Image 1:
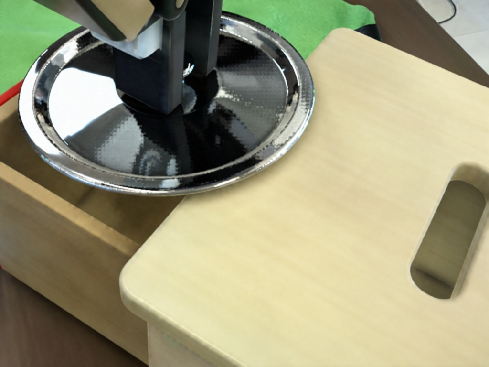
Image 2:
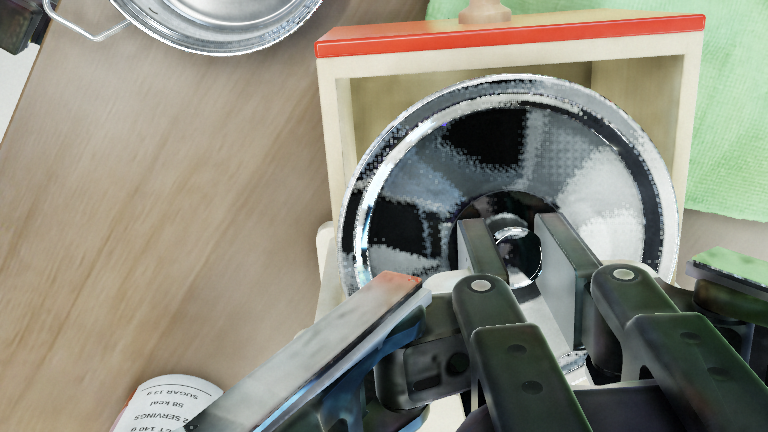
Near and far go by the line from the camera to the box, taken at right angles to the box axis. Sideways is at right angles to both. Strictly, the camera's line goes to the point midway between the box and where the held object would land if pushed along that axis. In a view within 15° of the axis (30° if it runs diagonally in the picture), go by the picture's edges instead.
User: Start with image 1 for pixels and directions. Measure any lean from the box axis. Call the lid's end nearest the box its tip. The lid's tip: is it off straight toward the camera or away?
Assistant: Toward, by 3°.

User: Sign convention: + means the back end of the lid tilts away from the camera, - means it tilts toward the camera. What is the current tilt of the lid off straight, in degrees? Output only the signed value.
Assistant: +3

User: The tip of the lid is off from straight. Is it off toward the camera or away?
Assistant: toward

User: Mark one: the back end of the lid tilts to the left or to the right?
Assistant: left

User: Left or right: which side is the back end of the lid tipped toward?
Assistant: Left

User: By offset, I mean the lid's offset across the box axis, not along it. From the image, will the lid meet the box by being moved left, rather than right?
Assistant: No

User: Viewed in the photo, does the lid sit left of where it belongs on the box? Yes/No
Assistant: Yes
